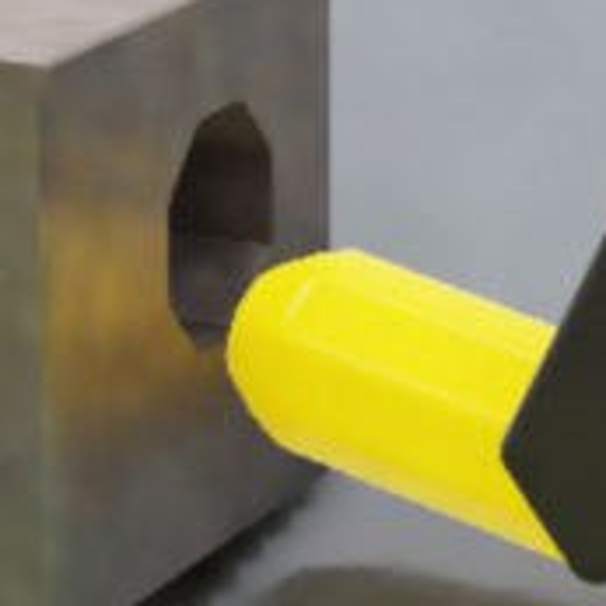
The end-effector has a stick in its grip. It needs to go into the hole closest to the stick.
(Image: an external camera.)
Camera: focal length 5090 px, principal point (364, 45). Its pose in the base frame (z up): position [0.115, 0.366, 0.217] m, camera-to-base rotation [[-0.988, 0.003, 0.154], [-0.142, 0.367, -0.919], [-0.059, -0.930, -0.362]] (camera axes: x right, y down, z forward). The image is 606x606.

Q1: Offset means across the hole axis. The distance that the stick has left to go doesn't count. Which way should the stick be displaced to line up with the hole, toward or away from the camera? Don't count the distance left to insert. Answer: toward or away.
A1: toward
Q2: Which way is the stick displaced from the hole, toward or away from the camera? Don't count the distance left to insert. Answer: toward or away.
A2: away
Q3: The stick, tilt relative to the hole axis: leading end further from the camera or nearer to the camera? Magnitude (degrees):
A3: Further, 3°
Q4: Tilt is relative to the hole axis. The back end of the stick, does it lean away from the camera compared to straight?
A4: No
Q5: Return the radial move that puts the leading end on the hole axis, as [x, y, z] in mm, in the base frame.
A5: [-0.6, -2.1, 8.3]
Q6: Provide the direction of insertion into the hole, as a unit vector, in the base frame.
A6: [0.96, -0.27, 0.00]
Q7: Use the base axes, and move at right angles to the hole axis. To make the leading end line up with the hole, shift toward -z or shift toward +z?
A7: +z
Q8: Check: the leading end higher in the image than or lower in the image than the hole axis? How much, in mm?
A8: Lower, 8.4 mm
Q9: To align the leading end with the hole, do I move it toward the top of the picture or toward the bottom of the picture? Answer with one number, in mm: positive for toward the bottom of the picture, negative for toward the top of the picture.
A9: -8.4
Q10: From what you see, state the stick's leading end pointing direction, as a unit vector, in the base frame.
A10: [0.90, -0.40, 0.18]
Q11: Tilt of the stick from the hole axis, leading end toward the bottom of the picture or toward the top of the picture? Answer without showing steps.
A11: Up
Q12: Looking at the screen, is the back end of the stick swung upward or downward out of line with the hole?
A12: downward
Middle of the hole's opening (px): (221, 226)
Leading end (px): (258, 324)
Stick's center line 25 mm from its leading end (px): (493, 417)
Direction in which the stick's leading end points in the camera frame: [-0.84, -0.31, 0.44]
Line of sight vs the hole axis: 65°
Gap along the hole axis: 4.2 mm
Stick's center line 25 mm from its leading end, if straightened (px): (512, 357)
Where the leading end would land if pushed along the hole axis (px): (217, 318)
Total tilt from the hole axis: 13°
